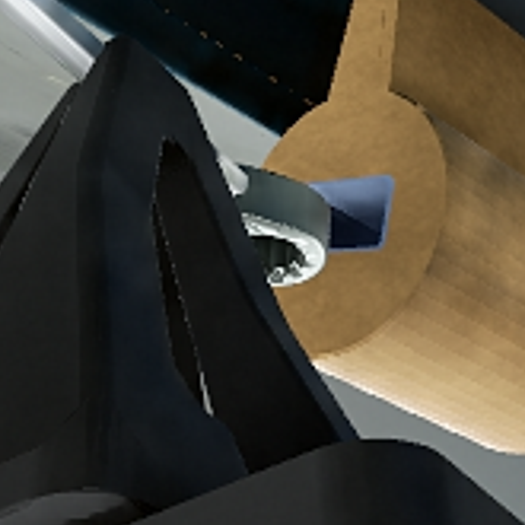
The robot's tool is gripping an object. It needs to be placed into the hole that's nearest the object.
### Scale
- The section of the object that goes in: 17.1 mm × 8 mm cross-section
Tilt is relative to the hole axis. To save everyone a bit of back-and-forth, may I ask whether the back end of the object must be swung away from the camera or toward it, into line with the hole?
Away

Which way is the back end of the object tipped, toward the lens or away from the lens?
Toward the lens

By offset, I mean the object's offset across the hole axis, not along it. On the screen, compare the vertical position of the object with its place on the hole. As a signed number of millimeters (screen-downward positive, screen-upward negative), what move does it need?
-8.0 mm

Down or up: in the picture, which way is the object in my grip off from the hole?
down

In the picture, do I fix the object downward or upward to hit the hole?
Fix it upward in the picture.

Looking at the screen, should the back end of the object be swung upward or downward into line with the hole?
downward

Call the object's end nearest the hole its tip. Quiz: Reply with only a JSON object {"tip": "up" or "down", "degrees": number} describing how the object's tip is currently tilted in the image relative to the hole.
{"tip": "down", "degrees": 9}

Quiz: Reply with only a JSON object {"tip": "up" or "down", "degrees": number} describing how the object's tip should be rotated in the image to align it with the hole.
{"tip": "up", "degrees": 9}

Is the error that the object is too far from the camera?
No

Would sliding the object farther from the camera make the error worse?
No

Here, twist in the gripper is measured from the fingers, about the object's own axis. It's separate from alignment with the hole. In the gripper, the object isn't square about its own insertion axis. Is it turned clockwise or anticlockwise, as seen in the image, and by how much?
clockwise, 10°

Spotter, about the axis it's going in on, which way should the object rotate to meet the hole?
Clockwise
